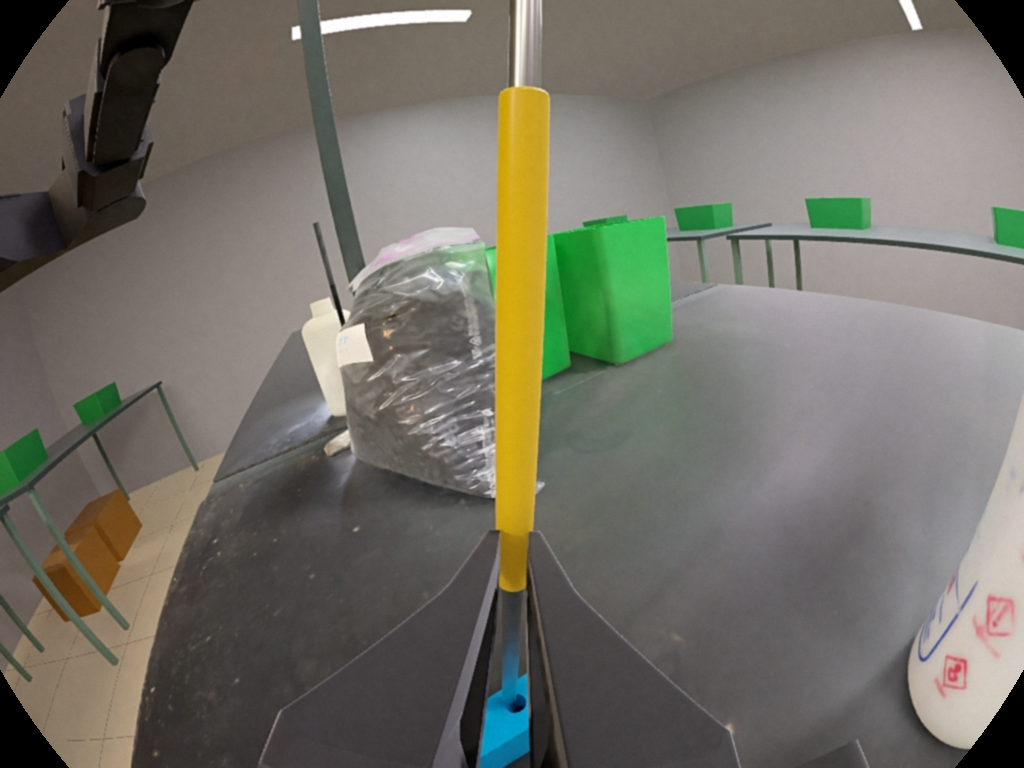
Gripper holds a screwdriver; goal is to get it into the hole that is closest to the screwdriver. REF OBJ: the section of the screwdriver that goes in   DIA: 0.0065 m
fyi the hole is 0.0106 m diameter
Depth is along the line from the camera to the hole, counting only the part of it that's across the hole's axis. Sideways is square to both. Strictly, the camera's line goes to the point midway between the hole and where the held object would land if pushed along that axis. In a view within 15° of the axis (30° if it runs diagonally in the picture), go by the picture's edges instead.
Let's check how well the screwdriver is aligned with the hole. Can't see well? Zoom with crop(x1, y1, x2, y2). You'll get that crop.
crop(460, 650, 560, 750)
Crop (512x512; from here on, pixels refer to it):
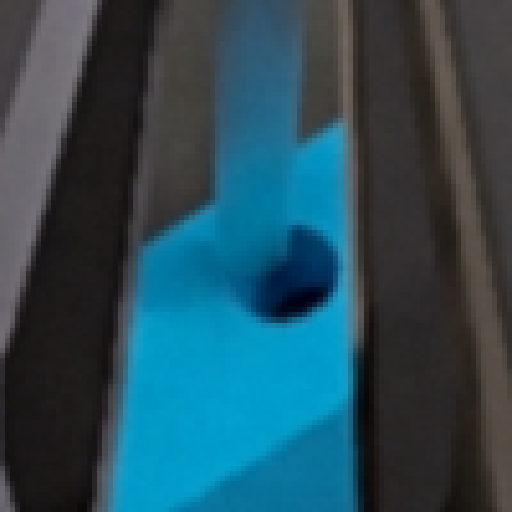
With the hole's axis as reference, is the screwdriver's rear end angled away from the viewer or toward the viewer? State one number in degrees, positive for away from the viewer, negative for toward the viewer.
-7
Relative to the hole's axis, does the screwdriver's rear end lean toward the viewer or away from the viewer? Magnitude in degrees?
7 degrees toward
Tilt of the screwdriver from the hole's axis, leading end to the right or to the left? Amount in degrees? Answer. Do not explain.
12 degrees left
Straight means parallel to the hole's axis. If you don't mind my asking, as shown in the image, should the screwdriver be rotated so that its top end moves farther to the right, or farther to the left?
Its top end should move 12° farther to the left.
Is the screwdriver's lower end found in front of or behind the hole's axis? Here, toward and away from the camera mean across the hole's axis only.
behind
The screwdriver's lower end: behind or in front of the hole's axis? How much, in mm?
3.5 mm behind
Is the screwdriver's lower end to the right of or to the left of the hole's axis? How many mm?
1.3 mm left
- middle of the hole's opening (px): (282, 272)
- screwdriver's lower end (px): (251, 249)
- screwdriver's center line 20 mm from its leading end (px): (254, 163)
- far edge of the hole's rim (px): (256, 231)
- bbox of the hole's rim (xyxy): [226, 224, 340, 321]
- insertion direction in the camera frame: [0.22, 0.91, 0.35]
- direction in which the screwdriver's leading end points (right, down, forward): [-0.02, 0.93, 0.38]
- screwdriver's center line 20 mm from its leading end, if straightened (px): (196, 162)
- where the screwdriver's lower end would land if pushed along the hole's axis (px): (253, 252)
